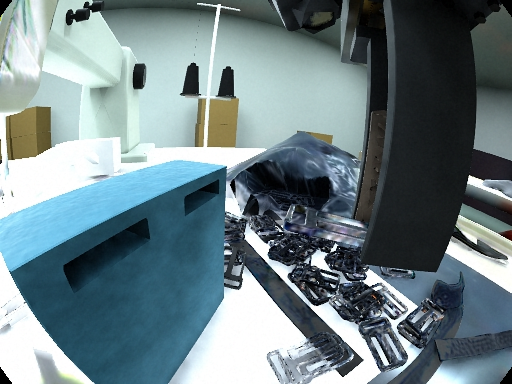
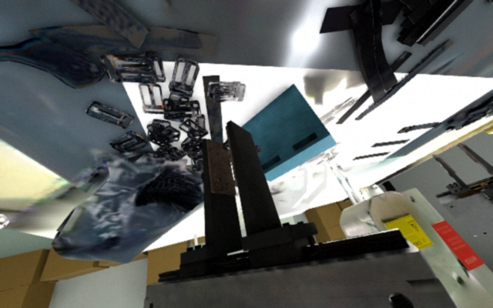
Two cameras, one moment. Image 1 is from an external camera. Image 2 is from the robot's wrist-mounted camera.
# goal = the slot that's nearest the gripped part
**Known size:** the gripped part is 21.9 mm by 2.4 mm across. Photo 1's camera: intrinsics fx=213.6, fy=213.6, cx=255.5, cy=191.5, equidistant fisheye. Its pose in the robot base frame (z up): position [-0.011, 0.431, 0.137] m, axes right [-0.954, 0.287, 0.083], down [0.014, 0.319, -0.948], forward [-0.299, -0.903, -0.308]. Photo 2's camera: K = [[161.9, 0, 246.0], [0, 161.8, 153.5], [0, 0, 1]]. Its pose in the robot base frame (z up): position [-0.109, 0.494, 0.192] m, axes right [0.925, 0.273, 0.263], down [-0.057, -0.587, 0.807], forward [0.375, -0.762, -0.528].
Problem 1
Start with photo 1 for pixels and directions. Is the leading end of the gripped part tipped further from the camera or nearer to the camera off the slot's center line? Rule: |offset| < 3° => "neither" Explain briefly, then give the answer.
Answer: If it were straight, the gripped part would be seen about 85° from end-on
It's seen about 87° from end-on
Its tail end leans 87 - 85 = 2° further from the camera, so its leading end points nearer to the camera
Final answer: neither
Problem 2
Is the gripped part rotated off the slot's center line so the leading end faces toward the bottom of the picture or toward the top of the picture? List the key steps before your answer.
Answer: Leading end at [287, 214]
20 mm back along its center line: [343, 227]
If it were straight, that would be at [345, 224]
The difference has a component of 3.9 px toward the bottom of the picture
At about 2.99 px/mm, that's 3.9 / 2.99 = 1.3 mm
Its tail end leans asin(1.3 / 20) = 4° that way, so its leading end points toward the top of the picture
Final answer: up
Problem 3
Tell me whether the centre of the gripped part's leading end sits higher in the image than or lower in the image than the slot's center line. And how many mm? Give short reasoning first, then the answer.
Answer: Leading end at [287, 214], slot at [204, 195]
Gap along the axis ≈ 32.1 mm
Pushed straight in, it lands at [202, 197]
Its miss has a component of 2.6 px toward the bottom of the picture
Scale that way ≈ 2.63 px/mm
Offset = 2.6 / 2.63 = 1.0 mm
Final answer: lower, 1.0 mm
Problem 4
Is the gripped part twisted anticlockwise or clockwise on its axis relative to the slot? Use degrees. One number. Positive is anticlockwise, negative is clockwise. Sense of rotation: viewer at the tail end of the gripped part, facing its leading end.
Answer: -4
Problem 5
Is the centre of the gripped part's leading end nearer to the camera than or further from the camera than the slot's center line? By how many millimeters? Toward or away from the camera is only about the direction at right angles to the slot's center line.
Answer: nearer, 0.6 mm
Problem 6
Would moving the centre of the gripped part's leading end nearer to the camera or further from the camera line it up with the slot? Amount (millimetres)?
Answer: further, 0.6 mm
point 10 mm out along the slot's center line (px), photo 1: [227, 200]
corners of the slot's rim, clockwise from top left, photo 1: [184, 196], [219, 178], [218, 194], [184, 216]
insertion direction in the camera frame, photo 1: [-0.95, -0.16, 0.25]
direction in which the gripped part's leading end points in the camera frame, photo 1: [-0.95, -0.23, 0.22]
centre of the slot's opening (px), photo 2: [270, 163]
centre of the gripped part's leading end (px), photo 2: [254, 154]
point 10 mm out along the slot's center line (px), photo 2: [265, 161]
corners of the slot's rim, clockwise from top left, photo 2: [260, 166], [278, 154], [280, 160], [262, 171]
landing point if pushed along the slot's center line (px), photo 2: [270, 162]
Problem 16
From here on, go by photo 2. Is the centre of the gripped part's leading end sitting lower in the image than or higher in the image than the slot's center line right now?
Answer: higher
